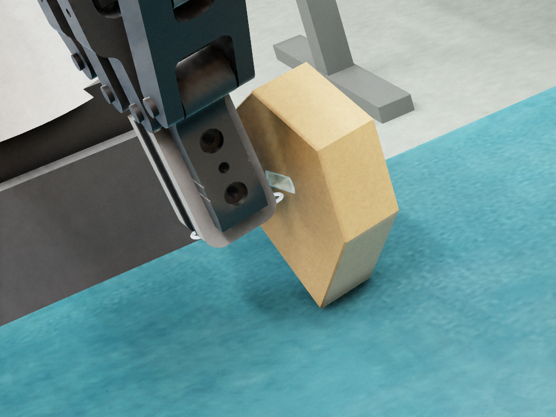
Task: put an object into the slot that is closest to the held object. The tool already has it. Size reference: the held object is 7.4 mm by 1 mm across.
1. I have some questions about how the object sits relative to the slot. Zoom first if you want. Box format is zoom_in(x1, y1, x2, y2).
zoom_in(220, 160, 320, 260)
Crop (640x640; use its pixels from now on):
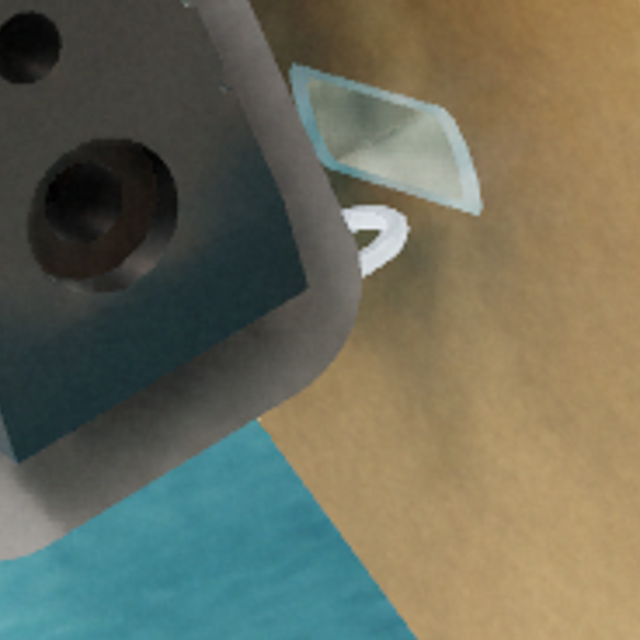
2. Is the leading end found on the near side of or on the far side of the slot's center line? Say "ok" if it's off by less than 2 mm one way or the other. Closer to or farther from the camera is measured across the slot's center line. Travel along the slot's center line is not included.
ok
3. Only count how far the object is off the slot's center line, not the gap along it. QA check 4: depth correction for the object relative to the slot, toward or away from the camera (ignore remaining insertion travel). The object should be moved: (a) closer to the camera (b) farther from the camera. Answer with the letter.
a
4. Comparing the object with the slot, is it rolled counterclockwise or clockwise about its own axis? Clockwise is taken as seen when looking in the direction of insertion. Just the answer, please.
Counterclockwise
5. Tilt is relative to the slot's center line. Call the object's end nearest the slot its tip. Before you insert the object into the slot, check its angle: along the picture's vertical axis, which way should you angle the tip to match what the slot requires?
Up
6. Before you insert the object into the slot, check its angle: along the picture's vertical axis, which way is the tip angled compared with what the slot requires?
Down
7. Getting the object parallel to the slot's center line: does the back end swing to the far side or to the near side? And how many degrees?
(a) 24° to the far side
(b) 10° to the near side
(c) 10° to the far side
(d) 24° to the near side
b
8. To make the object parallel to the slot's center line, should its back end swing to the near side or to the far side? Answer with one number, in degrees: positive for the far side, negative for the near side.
-10
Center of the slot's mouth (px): (384, 138)
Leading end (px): (399, 215)
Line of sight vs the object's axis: 73°
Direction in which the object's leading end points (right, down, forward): [0.86, -0.43, 0.28]
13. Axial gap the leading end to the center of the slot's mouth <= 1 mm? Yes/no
Yes
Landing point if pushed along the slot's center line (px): (413, 207)
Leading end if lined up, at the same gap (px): (370, 146)
